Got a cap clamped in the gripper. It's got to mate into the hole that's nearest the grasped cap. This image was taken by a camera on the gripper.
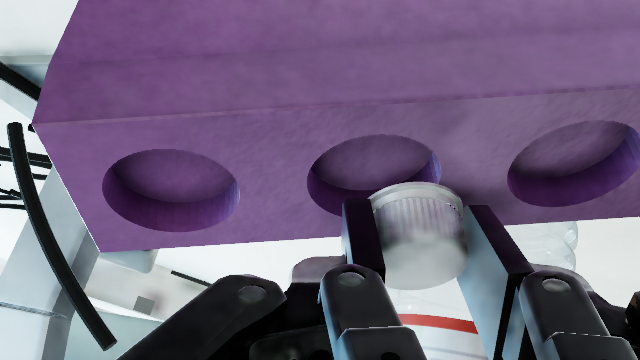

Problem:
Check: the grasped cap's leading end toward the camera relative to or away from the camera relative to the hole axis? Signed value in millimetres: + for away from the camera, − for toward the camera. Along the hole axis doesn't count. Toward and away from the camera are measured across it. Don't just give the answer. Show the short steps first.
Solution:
Leading end at (409, 212), hole at (373, 180)
Gap along the axis ≈ 0.5 mm
Pushed straight in, it lands at (409, 211)
Its miss has a component of 35.6 px away from the camera
Scale that way ≈ 2.38 px/mm
Offset = 35.6 / 2.38 = 15.0 mm
Answer: 15.0
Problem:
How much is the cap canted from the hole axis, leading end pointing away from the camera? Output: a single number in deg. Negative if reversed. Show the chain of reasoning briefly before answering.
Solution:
If it were straight, the cap would be seen about 55° from end-on
It's seen about 55° from end-on
Its rear end leans 55 - 55 = 0°
Answer: 0
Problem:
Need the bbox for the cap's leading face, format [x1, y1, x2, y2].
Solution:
[357, 179, 462, 241]
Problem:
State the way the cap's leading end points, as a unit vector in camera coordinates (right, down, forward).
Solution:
[-0.03, -0.78, 0.62]
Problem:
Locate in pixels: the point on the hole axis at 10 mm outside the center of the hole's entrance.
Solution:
(378, 213)
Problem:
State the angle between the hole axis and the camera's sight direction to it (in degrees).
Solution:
52°
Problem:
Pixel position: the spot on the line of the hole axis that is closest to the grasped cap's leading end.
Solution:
(374, 182)
